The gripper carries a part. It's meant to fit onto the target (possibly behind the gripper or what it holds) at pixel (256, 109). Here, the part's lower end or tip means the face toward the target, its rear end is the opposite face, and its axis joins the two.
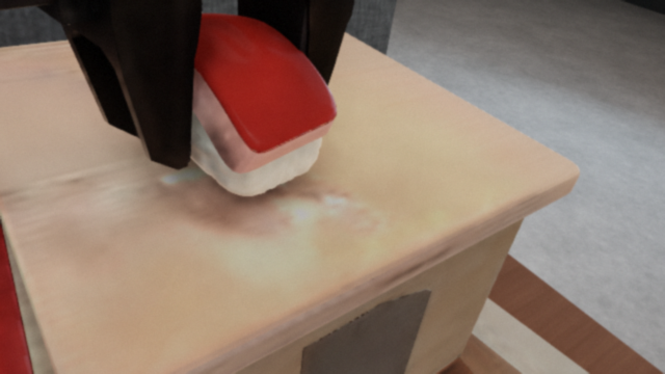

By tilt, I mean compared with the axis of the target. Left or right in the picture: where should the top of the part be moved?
Left
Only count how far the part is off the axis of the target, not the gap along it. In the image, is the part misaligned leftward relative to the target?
Yes
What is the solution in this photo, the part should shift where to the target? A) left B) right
B
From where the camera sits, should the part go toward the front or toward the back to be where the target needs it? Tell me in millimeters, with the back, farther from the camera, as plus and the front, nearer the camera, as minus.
+29.2 mm
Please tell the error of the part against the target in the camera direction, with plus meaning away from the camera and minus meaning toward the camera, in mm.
-29.2 mm
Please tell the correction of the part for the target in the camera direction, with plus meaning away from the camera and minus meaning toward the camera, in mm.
+29.2 mm
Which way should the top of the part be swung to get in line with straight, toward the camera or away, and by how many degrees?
Away from the camera, 4°
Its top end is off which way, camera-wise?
Toward the camera.
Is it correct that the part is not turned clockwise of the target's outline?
Yes
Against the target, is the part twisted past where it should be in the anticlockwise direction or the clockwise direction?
anticlockwise
